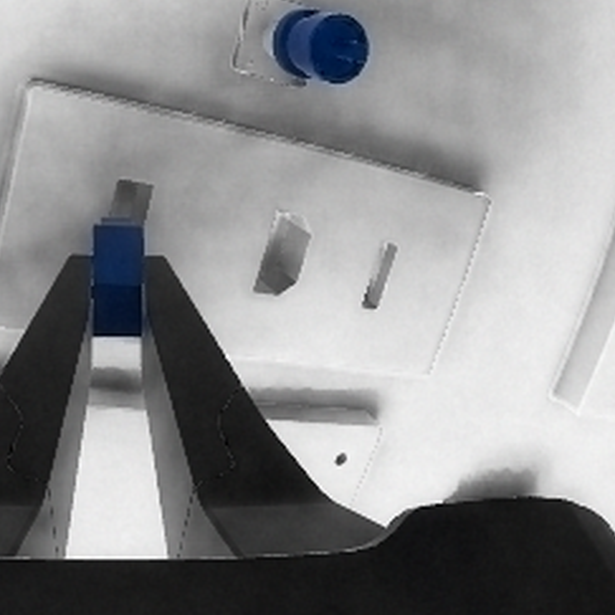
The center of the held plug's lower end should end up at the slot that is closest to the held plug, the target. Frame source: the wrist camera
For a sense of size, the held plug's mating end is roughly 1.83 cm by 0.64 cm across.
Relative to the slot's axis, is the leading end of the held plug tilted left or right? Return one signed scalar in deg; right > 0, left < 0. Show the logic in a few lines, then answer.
Leading end at [115, 261]
20 mm back along its center line: [117, 298]
If it were straight, that would be at [142, 298]
The difference has a component of 24.9 px left
At about 5.49 px/mm, that's 24.9 / 5.49 = 4.5 mm
Its rear end leans asin(4.5 / 20) = 13° that way, so its leading end points right
Final answer: 13

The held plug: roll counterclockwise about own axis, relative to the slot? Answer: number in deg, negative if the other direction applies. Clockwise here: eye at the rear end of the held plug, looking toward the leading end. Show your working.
Across its leading end, its midline runs from [99, 260] to [131, 261]
Matched to the slot, that would run from [100, 257] to [131, 264]
So it's rolled about 12° counterclockwise
Final answer: 12

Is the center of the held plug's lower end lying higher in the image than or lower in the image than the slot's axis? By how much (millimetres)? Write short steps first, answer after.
Leading end at [115, 261], slot at [125, 228]
Gap along the axis ≈ 1.6 mm
Pushed straight in, it lands at [113, 258]
Its miss has a component of 29.5 px down in the image
Scale that way ≈ 4.69 px/mm
Offset = 29.5 / 4.69 = 6.3 mm
Final answer: lower, 6.3 mm

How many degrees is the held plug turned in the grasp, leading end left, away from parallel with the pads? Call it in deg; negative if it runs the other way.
0

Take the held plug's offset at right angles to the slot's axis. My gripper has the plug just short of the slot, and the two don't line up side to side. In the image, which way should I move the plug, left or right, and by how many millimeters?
Right, 2.4 mm

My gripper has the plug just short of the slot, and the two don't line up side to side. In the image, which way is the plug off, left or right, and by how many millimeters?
Left, 2.4 mm
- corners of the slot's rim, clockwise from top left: [119, 178], [154, 185], [131, 276], [96, 270]
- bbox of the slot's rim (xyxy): [96, 178, 154, 276]
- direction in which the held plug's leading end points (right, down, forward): [-0.02, -0.32, 0.95]
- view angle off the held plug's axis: 19°
